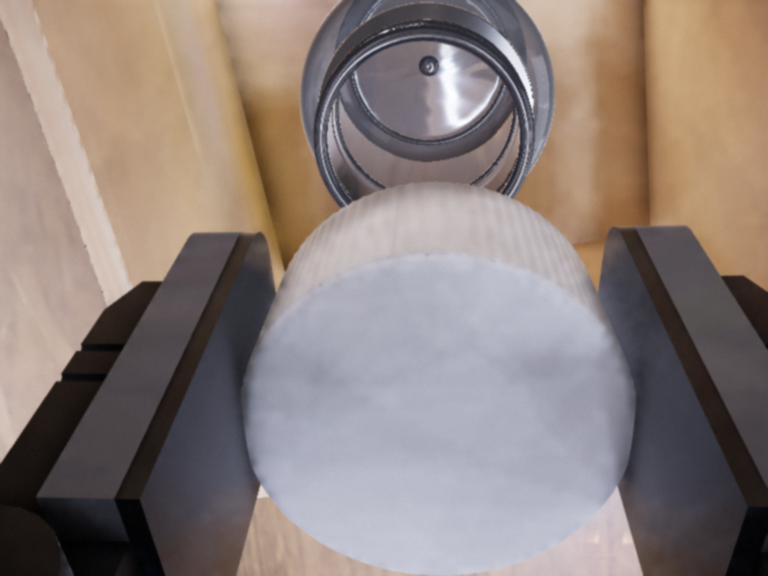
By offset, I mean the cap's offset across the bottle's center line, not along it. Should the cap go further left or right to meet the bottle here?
left
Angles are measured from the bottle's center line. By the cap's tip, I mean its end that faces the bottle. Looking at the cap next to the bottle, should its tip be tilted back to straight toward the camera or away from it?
Its tip should be tilted back away from the camera.
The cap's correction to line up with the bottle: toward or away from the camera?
Toward
